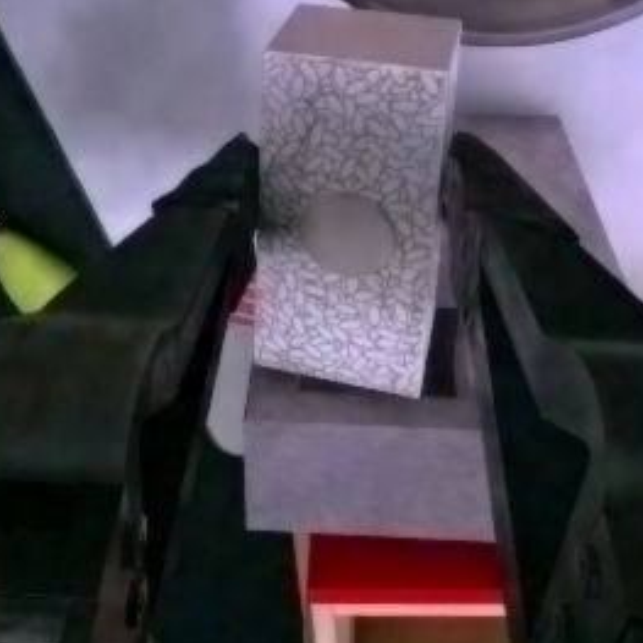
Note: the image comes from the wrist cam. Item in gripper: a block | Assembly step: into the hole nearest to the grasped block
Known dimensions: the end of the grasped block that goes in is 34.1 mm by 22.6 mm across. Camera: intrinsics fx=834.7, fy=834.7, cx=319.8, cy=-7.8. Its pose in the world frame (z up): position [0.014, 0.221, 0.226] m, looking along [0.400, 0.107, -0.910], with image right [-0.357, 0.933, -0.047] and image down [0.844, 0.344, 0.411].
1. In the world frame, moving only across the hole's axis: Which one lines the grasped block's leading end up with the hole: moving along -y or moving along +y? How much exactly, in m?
+y, 0.007 m

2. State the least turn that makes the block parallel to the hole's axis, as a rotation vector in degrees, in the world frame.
[-1, 3, 0]

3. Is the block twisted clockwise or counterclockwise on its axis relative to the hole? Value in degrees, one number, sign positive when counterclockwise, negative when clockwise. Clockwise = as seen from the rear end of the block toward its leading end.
-12

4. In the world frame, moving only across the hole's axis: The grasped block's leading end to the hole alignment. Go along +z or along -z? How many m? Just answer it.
0.000 m

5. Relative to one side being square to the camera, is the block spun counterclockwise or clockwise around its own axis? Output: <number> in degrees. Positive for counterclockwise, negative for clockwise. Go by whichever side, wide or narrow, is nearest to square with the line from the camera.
-11

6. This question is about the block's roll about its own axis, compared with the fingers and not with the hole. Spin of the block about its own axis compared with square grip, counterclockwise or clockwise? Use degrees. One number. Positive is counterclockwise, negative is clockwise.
-11

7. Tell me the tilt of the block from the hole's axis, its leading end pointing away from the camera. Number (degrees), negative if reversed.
-3

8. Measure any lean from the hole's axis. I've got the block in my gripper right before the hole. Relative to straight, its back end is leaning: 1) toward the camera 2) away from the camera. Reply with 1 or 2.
2

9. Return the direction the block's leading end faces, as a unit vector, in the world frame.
[0.94, 0.34, 0.05]
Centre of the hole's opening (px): x=381, y=347
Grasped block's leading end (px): x=346, y=340
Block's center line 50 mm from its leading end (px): x=353, y=132
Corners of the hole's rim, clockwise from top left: x=301, y=301, x=459, y=308, x=472, y=398, x=294, y=390
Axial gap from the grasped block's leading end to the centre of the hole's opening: 0.001 m
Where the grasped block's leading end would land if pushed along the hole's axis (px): x=346, y=344
